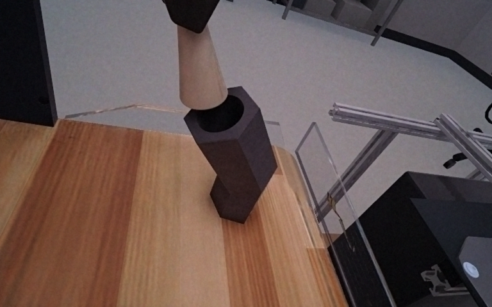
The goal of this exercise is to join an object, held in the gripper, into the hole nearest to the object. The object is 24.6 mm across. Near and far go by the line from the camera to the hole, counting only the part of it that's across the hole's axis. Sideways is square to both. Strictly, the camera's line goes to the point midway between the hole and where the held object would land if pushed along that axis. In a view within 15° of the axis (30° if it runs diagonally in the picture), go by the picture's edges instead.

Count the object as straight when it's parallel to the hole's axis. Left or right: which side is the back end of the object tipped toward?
Right
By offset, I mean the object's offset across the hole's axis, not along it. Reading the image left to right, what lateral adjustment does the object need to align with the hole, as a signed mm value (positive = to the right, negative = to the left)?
+3 mm
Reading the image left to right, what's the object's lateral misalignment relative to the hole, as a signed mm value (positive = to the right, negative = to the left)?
-3 mm
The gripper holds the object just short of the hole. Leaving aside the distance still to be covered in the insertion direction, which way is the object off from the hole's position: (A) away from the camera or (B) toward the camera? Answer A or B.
A
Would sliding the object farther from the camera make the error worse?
Yes
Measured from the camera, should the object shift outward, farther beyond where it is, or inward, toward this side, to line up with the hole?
Inward
